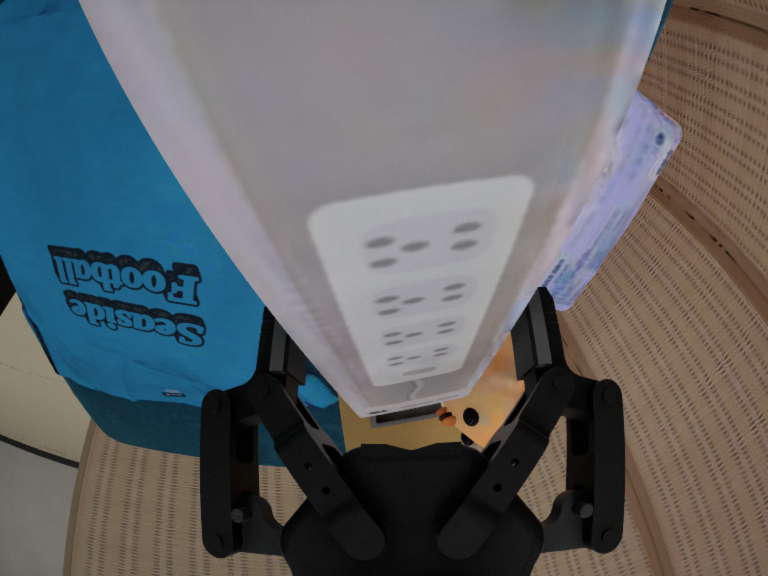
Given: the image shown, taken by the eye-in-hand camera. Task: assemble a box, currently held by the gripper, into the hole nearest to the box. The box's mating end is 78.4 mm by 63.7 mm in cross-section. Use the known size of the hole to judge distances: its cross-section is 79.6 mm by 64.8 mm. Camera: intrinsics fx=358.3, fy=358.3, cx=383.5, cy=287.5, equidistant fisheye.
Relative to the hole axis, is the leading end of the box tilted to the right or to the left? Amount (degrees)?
Right, 1°
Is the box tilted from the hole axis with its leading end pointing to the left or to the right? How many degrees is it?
Right, 1°
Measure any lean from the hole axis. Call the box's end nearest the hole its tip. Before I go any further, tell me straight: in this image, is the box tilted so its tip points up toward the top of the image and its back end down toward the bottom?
No
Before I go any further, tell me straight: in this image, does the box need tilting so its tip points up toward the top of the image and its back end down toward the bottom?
Yes
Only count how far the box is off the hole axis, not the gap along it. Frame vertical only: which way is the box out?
Toward the top
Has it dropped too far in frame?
No
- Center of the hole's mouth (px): (404, 391)
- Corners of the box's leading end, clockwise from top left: (347, 337), (447, 318), (467, 396), (360, 418)
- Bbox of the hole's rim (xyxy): [367, 359, 442, 423]
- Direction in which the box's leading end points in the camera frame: [0.07, 0.49, 0.87]
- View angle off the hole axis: 5°
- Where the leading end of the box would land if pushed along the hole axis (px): (405, 389)
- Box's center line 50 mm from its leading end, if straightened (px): (406, 353)
